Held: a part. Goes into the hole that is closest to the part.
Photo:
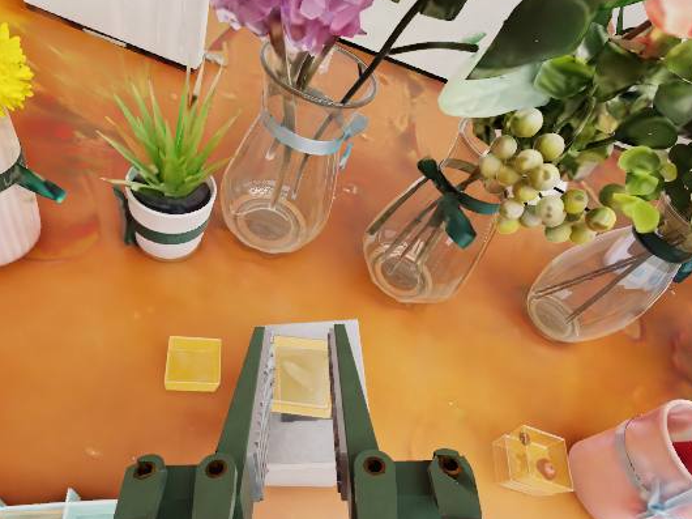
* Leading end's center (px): [301, 379]
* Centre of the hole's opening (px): [311, 383]
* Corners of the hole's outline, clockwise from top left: [277, 350], [341, 346], [348, 418], [279, 422]
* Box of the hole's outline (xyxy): [277, 346, 348, 422]
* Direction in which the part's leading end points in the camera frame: [0.07, 0.50, 0.86]
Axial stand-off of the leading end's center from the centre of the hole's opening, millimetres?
Unclear from nearly end-on: probably 0 to 18 mm. A side view would help.
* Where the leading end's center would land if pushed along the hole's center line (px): [301, 380]
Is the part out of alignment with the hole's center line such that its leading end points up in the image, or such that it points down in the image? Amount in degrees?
Down, 1.1 degrees
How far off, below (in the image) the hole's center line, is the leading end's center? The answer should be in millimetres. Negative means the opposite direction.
-1.4
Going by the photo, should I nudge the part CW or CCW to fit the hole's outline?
Nudge it 9.9° CCW.
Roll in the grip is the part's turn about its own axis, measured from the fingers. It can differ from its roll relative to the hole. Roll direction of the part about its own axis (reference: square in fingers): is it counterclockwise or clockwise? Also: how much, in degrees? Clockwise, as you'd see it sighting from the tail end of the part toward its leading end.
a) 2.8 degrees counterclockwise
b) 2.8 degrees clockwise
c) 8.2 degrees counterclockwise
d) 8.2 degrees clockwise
d
